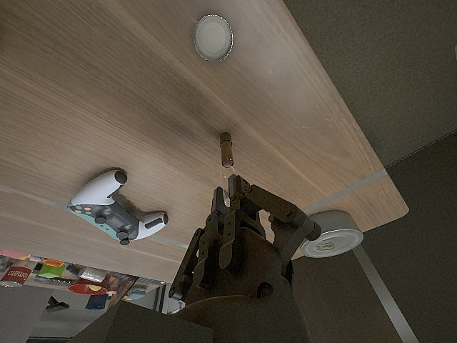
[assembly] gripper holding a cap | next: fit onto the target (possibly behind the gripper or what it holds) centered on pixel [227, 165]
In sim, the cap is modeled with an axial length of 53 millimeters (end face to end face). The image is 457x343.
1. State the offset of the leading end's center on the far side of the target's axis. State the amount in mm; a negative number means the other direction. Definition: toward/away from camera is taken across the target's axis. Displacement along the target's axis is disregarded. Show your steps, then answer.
Leading end at (227, 170), target at (227, 165)
Gap along the axis ≈ 3.8 mm
Pushed straight on, it lands at (226, 168)
Its miss has a component of 3.5 px further from the camera
Scale that way ≈ 0.6 px/mm
Offset = 3.5 / 0.6 = 5.8 mm
Answer: 5.8

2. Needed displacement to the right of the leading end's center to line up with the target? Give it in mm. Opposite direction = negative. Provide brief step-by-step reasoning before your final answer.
Leading end at (227, 170), target at (227, 165)
Gap along the axis ≈ 3.8 mm
Pushed straight on, it lands at (226, 168)
Its miss has a component of 1.2 px to the left
Scale that way ≈ 0.81 px/mm
Offset = 1.2 / 0.81 = 1.5 mm
Answer: 1.5

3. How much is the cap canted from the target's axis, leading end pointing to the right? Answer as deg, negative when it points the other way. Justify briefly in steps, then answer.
Leading end at (227, 170)
10 mm back along its center line: (228, 175)
If it were straight, that would be at (227, 176)
The difference has a component of 0.5 px to the right
At about 0.84 px/mm, that's 0.5 / 0.84 = 0.6 mm
Its rear end leans asin(0.6 / 10) = 3° that way, so its leading end points to the left
Answer: -3

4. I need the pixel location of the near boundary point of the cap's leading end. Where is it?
(226, 164)

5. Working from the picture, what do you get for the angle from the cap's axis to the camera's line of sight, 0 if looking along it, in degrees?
38 degrees

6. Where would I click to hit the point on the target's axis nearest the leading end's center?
(228, 167)
